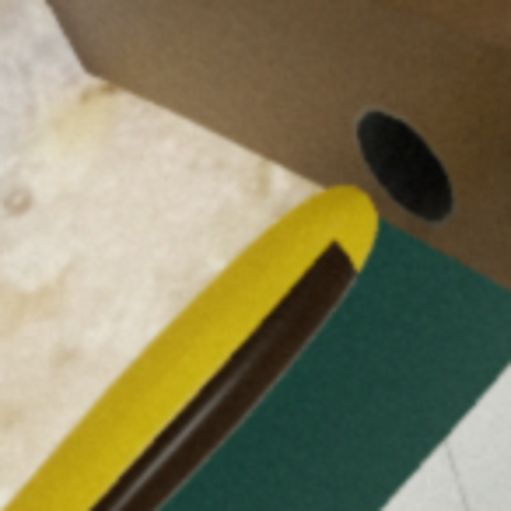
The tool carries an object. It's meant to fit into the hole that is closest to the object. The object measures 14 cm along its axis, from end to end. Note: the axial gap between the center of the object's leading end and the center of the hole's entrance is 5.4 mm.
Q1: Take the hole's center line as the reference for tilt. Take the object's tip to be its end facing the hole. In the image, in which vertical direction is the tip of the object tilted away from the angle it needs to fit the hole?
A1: Up
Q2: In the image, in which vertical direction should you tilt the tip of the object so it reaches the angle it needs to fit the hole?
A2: Down
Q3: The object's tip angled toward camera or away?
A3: toward
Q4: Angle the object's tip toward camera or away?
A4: away
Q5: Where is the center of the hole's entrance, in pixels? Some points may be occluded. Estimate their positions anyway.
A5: [404, 167]
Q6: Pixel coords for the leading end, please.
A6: [364, 200]
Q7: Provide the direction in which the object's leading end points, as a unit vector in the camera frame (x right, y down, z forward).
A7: [0.68, -0.73, 0.01]
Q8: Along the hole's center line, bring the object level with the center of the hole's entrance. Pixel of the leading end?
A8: [402, 164]
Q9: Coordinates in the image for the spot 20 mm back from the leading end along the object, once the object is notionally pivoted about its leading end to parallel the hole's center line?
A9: [206, 348]
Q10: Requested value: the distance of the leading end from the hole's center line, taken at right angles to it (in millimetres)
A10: 0.4 mm
